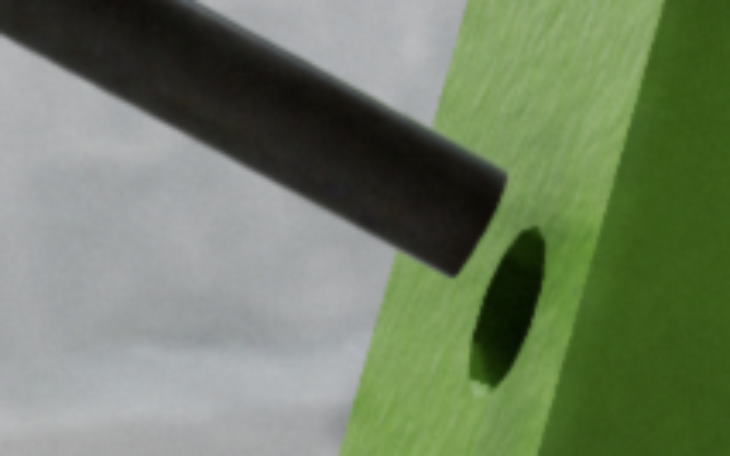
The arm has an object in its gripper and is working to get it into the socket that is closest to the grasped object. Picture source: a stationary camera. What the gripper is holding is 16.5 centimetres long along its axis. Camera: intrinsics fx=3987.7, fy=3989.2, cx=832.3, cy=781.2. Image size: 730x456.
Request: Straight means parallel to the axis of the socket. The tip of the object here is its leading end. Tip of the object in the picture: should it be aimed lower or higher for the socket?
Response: higher
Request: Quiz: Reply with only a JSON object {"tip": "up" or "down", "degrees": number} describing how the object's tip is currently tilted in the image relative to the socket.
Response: {"tip": "down", "degrees": 9}
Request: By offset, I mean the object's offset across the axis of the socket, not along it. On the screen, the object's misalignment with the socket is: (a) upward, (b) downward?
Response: (a) upward
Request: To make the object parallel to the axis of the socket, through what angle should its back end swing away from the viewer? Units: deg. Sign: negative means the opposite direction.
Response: -9
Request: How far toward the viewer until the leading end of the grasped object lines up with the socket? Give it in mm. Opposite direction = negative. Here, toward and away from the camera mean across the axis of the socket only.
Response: -1.3
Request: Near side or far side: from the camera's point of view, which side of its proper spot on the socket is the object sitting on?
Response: Near side
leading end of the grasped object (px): (479, 225)
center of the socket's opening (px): (506, 312)
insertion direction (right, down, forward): [0.88, 0.27, 0.40]
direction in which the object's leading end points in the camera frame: [0.86, 0.44, 0.26]
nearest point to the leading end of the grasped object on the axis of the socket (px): (450, 292)
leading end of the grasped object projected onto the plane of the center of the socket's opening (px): (536, 245)
